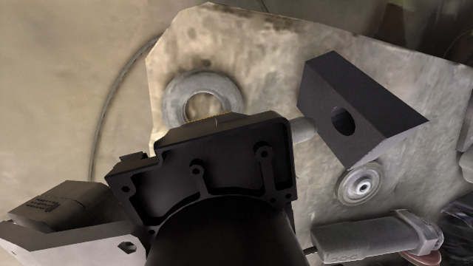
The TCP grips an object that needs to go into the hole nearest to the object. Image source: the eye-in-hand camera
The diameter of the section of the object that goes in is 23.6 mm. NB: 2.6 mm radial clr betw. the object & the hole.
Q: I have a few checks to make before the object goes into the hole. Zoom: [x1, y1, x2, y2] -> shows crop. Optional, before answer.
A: [280, 70, 380, 170]
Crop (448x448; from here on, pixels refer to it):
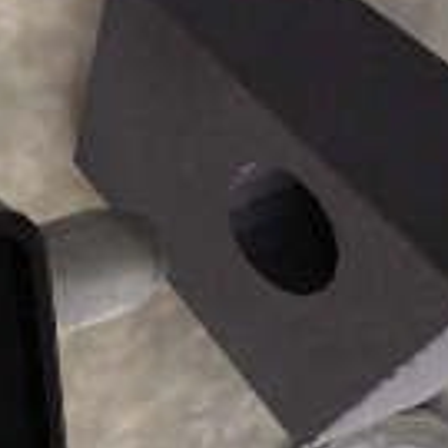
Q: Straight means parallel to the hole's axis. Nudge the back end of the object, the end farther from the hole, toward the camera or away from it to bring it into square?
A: Away from it
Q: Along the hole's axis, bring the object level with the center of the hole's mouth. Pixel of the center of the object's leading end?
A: (239, 208)
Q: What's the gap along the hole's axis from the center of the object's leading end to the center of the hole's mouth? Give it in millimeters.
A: 24.2 mm
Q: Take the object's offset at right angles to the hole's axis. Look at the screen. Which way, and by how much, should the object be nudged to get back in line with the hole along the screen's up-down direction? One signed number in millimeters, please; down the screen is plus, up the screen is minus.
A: +7.2 mm
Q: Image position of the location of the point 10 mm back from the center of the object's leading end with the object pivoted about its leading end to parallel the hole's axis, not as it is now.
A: (96, 267)
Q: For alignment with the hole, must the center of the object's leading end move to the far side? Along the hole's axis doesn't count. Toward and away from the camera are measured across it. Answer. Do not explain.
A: no
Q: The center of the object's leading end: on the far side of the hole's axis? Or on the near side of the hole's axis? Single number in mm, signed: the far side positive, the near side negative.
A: 7.7
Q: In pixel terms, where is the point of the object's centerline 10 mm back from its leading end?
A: (97, 263)
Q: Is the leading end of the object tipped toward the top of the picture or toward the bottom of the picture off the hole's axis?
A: down
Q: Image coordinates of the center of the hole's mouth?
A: (277, 230)
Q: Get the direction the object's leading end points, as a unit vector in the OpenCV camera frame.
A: [0.95, -0.29, 0.15]
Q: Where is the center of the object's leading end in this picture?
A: (138, 250)
